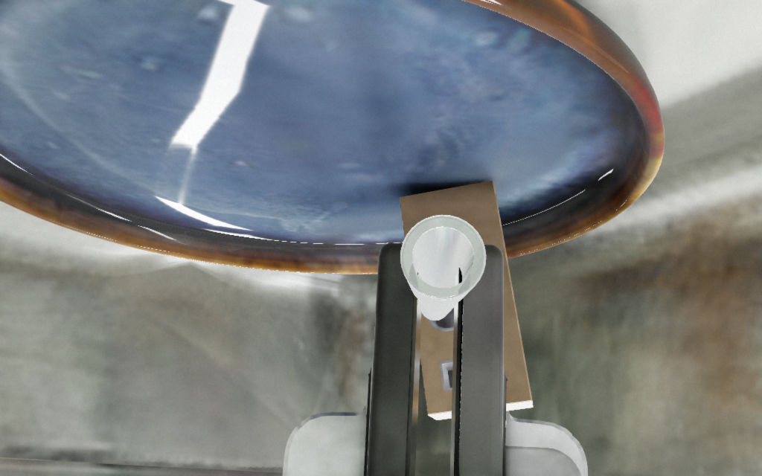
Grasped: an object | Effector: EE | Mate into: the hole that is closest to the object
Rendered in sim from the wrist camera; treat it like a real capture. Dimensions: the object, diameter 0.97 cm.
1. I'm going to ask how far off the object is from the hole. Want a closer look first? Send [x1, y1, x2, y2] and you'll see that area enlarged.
[390, 250, 490, 350]
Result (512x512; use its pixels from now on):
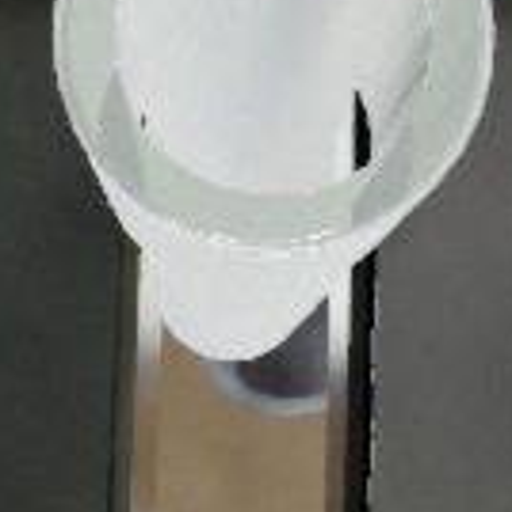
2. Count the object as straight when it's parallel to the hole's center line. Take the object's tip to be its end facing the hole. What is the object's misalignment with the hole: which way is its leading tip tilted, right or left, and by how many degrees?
Left, 8 degrees
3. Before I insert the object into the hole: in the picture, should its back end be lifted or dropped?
Lifted
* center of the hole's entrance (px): (291, 312)
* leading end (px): (230, 284)
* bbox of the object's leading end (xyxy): [154, 208, 307, 360]
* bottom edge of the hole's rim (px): (293, 399)
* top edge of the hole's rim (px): (288, 227)
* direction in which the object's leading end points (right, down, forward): [0.07, 0.12, 0.99]
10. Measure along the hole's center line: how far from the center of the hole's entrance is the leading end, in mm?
Can't tell exactly from nearly end-on: roughly 4 to 30 mm. A side view would help.
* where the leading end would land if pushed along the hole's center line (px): (247, 311)
